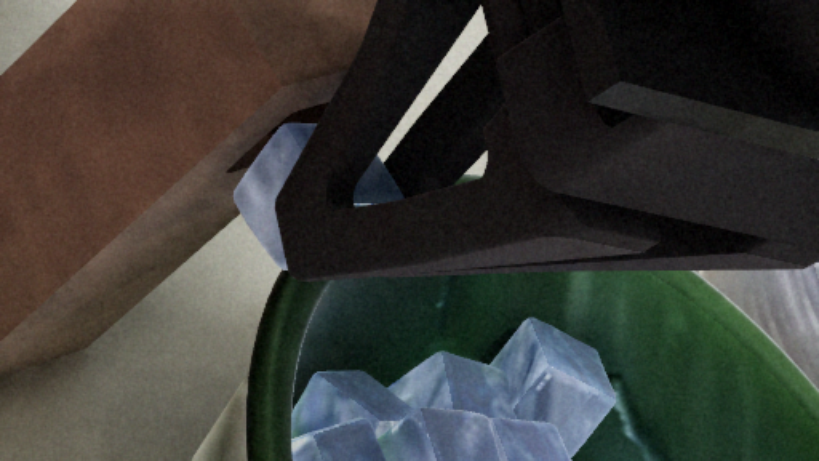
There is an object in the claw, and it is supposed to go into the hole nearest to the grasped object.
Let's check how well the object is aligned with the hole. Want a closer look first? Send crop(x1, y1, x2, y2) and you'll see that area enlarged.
crop(110, 0, 420, 310)
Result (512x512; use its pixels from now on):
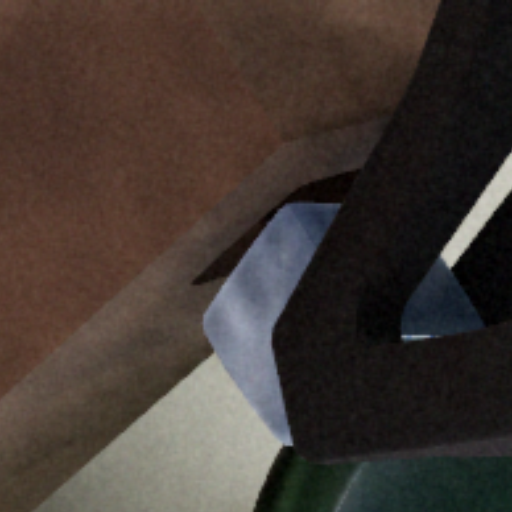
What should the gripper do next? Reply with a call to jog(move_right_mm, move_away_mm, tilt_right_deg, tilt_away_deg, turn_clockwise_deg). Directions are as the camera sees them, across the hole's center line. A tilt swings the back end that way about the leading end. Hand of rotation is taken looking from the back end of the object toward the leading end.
jog(1.8, 2.6, 0, 16, -1)
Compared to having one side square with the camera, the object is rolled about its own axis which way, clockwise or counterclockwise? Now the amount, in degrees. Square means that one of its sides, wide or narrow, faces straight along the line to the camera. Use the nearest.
Counterclockwise, 35°
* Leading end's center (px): (298, 256)
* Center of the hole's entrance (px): (297, 221)
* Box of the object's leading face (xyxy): [185, 194, 410, 316]
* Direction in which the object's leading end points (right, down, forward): [-0.49, -0.75, 0.44]
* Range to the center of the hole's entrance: 48.9 cm
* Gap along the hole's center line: 3.6 mm
